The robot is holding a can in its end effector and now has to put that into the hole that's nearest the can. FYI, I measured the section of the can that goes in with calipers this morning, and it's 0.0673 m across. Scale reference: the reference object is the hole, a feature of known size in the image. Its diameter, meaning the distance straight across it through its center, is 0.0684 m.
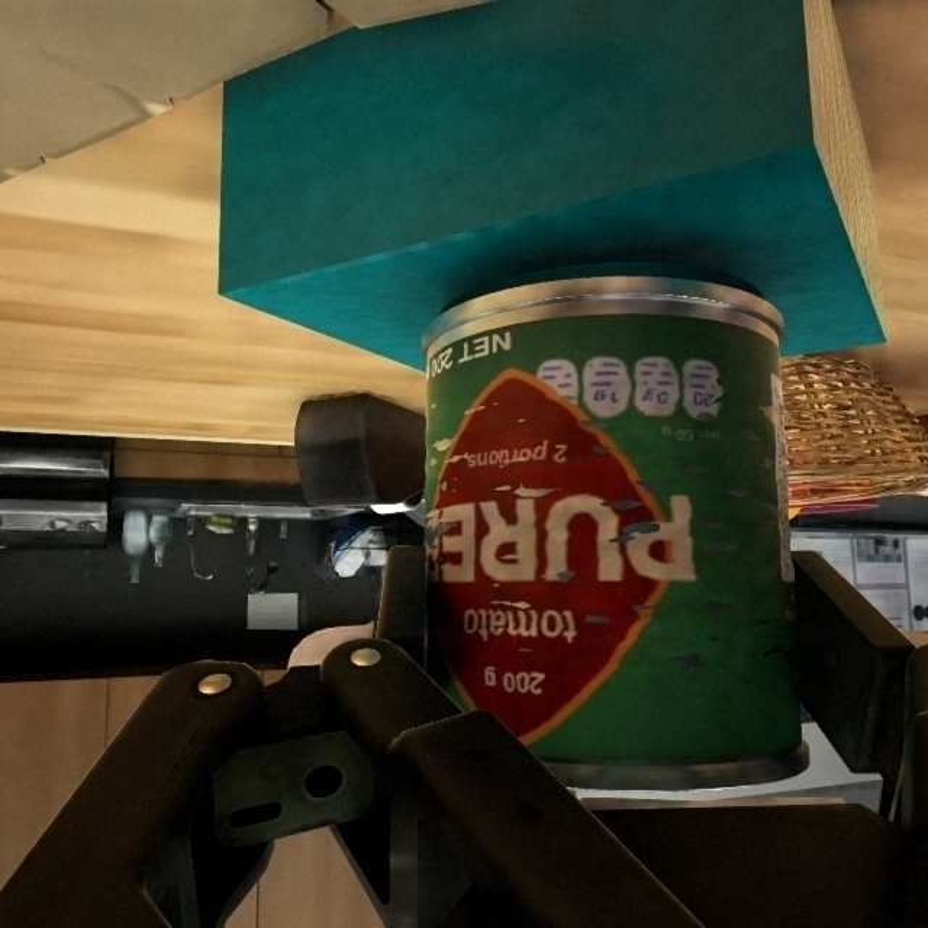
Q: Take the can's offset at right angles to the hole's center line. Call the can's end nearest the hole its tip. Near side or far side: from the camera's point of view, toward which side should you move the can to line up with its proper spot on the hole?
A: Far side
